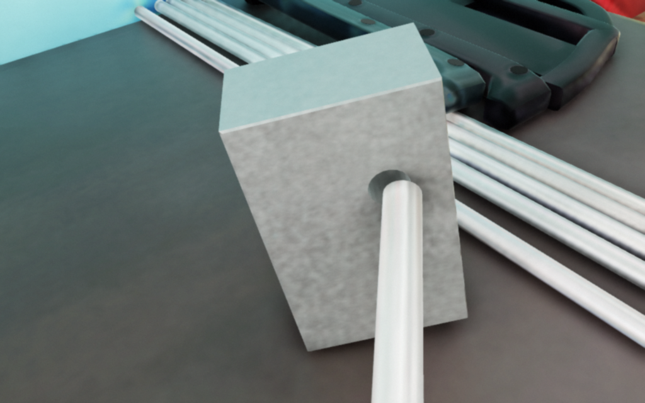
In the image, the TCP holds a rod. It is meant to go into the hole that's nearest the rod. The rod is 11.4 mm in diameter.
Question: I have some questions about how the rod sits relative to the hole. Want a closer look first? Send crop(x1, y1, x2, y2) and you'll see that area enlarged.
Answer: crop(320, 120, 480, 280)
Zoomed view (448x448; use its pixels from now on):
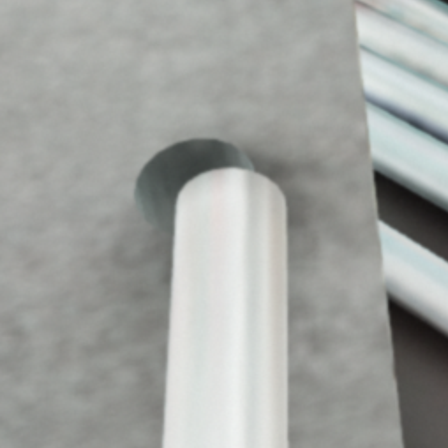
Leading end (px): (230, 206)
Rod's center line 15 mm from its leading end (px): (228, 314)
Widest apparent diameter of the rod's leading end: 110 px
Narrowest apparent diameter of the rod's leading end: 76 px
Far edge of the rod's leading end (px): (242, 242)
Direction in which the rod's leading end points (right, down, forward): [0.11, -0.73, 0.68]
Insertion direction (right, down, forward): [-0.09, -0.63, 0.77]
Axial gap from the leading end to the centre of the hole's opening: 3.7 mm
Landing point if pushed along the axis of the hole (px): (224, 184)
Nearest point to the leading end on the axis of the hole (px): (201, 209)

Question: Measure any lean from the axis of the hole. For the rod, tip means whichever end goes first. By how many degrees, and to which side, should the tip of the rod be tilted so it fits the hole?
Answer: 13° to the left

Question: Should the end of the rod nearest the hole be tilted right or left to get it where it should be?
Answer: left

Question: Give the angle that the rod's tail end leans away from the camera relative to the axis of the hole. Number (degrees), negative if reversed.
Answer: +4
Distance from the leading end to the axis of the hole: 3.2 mm
